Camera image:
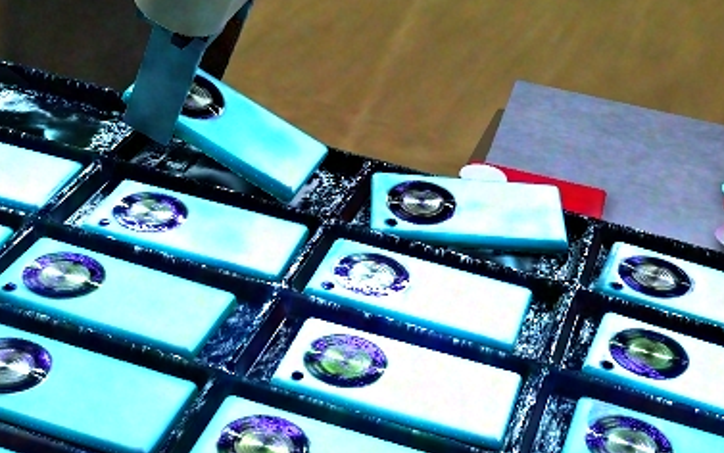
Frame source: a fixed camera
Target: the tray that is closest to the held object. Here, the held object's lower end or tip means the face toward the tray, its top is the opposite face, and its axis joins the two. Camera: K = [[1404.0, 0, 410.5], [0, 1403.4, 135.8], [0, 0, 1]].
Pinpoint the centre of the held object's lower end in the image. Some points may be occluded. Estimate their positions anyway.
(225, 129)

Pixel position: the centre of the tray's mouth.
(242, 158)

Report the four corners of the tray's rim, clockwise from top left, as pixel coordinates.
(110, 155), (164, 105), (368, 160), (327, 216)

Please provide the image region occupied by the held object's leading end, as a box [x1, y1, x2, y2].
[118, 57, 327, 206]

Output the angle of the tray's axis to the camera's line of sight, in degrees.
60

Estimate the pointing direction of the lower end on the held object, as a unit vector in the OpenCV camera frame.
[-0.41, 0.71, 0.57]

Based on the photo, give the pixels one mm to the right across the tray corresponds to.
1.8

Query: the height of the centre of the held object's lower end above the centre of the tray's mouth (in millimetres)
20.1

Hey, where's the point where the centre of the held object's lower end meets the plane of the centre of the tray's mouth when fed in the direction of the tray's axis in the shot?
(223, 161)

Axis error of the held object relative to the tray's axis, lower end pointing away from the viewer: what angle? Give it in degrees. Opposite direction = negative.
11

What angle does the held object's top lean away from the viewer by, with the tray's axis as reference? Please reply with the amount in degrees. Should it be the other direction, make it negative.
-11

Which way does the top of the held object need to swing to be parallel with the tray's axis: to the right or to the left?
left

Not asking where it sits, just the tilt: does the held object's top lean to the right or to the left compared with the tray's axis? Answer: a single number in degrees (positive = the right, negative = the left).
16

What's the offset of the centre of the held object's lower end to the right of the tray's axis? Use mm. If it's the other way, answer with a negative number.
-10.2

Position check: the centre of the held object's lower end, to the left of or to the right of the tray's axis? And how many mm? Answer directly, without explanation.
10.2 mm left

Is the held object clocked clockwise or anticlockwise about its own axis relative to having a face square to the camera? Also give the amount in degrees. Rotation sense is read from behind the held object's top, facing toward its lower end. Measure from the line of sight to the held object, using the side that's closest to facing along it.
11 degrees clockwise

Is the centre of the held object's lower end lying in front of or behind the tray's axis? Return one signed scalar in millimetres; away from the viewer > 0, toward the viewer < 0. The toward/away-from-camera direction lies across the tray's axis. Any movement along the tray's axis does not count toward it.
-5.3
